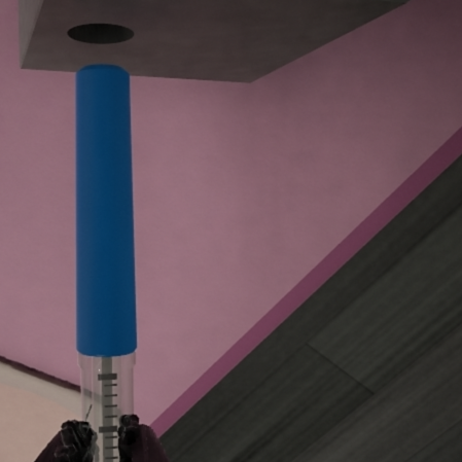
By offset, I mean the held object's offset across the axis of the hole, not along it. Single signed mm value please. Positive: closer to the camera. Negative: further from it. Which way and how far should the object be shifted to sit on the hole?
-1.5

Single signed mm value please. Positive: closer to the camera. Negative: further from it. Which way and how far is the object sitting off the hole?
1.5
